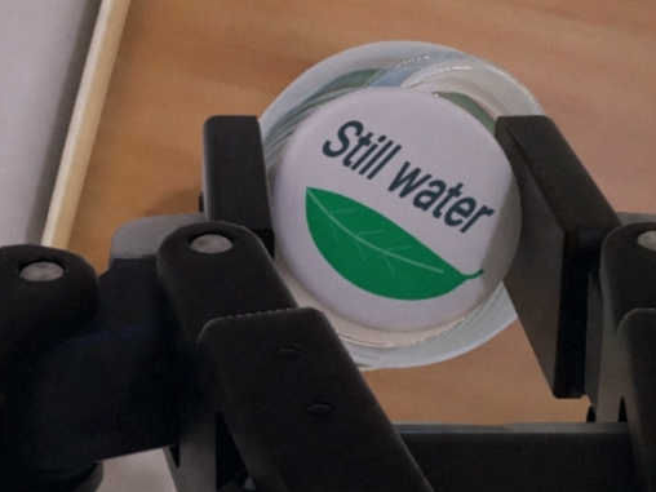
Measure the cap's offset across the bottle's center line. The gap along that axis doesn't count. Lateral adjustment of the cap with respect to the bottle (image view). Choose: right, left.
Right

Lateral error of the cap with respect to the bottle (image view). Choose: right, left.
Left

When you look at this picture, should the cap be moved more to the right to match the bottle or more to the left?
right

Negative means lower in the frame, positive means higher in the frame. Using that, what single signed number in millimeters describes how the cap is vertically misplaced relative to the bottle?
-14.0 mm

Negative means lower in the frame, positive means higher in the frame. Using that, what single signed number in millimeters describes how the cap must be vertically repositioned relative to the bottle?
+14.0 mm

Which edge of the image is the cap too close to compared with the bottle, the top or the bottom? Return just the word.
bottom

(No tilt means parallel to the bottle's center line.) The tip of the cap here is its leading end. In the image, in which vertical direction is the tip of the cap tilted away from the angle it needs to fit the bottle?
Down

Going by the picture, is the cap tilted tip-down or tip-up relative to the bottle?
tip-down
